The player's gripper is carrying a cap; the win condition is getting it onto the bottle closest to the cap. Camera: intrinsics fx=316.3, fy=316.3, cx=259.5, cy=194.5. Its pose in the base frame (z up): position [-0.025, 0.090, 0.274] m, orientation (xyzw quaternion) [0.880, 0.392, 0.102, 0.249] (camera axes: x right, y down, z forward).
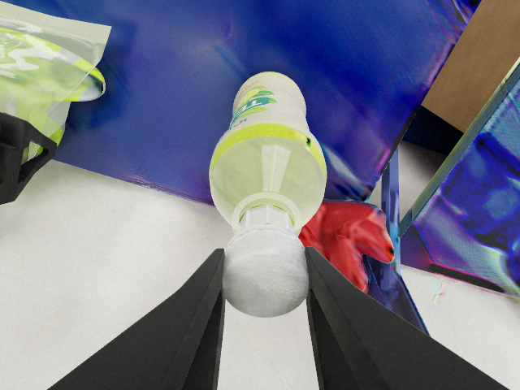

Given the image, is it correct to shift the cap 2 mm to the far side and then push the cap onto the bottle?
No. Swing the cap's tail end 4° to the far side, pivoting on its leading end. Then make that move, and slide it straight on.
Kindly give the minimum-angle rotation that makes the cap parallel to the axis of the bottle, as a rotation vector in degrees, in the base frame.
[3, 2, 0]
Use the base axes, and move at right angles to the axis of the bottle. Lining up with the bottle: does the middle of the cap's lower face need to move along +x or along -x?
+x
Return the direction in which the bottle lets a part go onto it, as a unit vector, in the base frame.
[0.00, 0.00, -1.00]
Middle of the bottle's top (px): (266, 244)
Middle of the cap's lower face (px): (265, 257)
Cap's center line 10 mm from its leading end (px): (265, 275)
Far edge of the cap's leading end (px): (265, 288)
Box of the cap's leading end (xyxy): [225, 224, 305, 288]
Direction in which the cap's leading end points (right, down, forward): [0.01, -0.46, 0.89]
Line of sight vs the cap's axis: 39°
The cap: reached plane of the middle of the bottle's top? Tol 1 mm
No
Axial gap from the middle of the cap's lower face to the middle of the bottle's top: 10 mm
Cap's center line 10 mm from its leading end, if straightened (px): (265, 277)
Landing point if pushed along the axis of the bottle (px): (265, 241)
